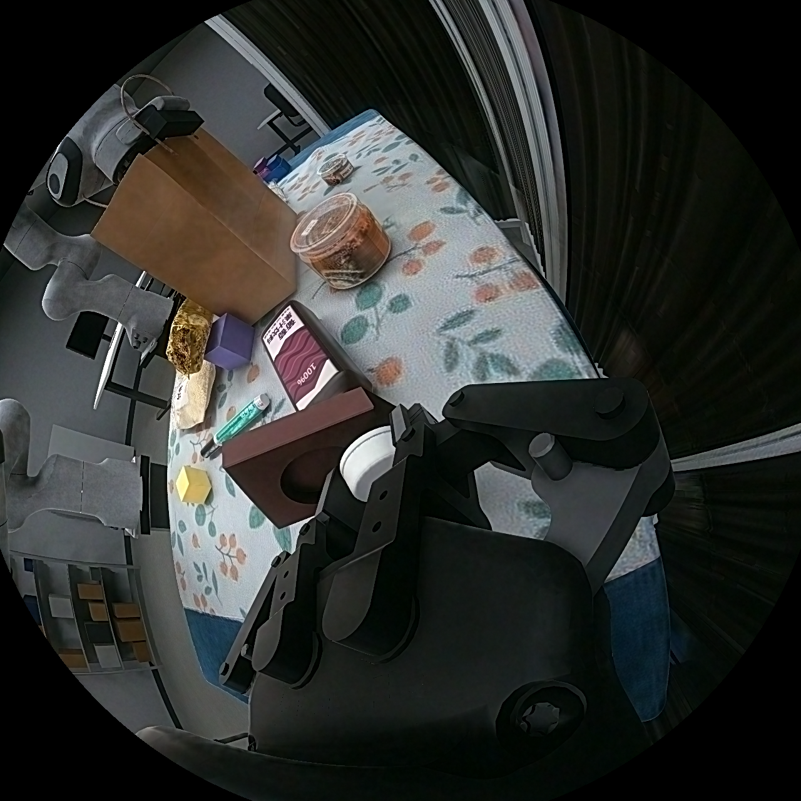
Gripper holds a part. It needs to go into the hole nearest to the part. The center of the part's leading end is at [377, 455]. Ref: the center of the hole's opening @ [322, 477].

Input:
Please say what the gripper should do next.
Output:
Swing the part's rear end 4° towards the camera, pivoting on its leading end. Shift the part 28.7 mm left and 9.5 mm away from the camera. Then guide it straight in.
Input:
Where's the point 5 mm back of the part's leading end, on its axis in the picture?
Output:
[382, 463]
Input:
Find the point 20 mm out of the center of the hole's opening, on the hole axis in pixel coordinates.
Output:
[334, 509]
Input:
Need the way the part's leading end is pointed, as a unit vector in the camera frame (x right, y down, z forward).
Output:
[-0.47, -0.60, 0.65]
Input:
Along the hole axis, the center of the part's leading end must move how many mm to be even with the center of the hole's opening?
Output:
8.7 mm
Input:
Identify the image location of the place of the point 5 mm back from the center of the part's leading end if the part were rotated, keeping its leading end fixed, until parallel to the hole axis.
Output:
[381, 463]
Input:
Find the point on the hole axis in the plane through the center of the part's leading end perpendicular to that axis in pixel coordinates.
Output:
[327, 491]
